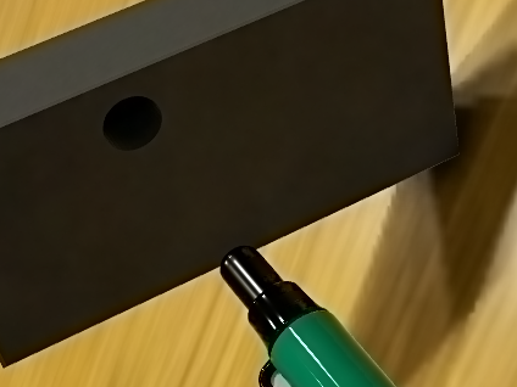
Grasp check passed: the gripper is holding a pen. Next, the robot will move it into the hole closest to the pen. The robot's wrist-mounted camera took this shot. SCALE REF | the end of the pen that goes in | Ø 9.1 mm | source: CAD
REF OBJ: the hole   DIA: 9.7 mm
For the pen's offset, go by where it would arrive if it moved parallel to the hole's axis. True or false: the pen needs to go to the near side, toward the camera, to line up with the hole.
True
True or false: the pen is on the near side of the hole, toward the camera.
False
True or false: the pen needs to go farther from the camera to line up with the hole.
False
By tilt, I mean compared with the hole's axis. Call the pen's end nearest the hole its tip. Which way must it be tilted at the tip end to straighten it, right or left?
right
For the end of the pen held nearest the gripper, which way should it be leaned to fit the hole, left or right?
left
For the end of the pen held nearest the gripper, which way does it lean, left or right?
right
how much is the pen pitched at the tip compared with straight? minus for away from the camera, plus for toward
+10°
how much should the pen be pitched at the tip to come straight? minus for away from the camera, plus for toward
-10°
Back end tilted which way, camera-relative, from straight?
Away from the camera.
